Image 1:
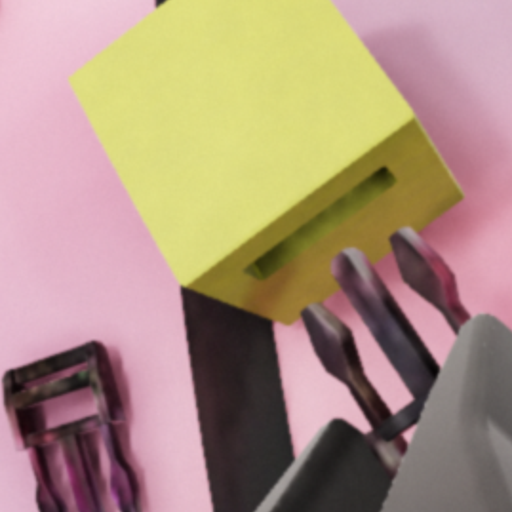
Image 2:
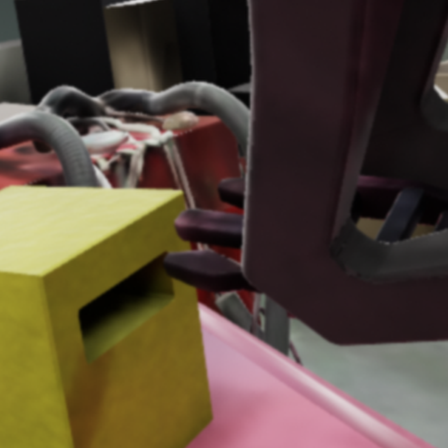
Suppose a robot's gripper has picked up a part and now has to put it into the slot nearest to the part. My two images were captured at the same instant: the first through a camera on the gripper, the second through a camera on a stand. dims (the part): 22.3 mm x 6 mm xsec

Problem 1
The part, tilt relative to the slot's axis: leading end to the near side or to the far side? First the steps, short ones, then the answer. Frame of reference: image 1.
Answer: Leading end at (342, 254)
10 mm back along its center line: (385, 320)
If it were straight, that would be at (385, 318)
The difference has a component of 1.3 px to the far side
At about 1.92 px/mm, that's 1.3 / 1.92 = 0.7 mm
Its rear end leans asin(0.7 / 10) = 4° that way, so its leading end points to the near side
=> near side
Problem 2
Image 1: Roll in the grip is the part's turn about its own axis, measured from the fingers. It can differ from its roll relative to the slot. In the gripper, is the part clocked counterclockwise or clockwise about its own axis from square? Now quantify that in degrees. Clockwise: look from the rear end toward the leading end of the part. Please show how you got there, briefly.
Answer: Across its leading end, its midline runs from (331, 264) to (353, 244)
Square in the fingers, that would run from (330, 264) to (353, 244)
So it's rolled about 2° counterclockwise
=> 2° counterclockwise
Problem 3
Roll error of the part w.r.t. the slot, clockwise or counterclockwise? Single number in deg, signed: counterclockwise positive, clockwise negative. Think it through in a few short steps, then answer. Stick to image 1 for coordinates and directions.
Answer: Across its leading end, its midline runs from (331, 264) to (353, 244)
Matched to the slot, that would run from (328, 263) to (355, 245)
So it's rolled about 21° counterclockwise
=> 21
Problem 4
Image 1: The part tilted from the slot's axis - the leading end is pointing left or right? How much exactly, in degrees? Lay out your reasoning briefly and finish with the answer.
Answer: Leading end at (342, 254)
10 mm back along its center line: (385, 320)
If it were straight, that would be at (385, 318)
The difference has a component of 1.4 px left
At about 8.06 px/mm, that's 1.4 / 8.06 = 0.2 mm
Its rear end leans asin(0.2 / 10) = 1° that way, so its leading end points right
=> 1° right
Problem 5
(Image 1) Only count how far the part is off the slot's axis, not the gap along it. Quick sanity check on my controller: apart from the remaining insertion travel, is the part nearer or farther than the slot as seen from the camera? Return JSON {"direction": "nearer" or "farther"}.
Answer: {"direction": "nearer"}
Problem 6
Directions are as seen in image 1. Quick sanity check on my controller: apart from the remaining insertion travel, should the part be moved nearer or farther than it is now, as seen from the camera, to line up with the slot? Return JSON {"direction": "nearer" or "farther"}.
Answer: {"direction": "farther"}
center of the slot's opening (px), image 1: (321, 225)
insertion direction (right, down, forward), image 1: [-0.58, -0.76, 0.30]
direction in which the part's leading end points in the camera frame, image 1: [-0.56, -0.79, 0.24]
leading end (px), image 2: (180, 223)
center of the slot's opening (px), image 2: (129, 304)
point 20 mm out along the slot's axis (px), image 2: (251, 320)
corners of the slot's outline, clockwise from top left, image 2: (77, 310), (168, 249), (175, 299), (87, 366)
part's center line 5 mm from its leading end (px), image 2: (212, 227)
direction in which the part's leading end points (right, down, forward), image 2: [-0.75, -0.12, 0.65]
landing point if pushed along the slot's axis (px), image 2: (124, 220)
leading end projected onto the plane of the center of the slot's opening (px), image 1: (302, 195)
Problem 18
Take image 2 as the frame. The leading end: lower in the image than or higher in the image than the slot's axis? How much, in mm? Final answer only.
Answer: 12.6 mm higher
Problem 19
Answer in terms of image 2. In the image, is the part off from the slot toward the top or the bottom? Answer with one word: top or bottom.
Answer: top
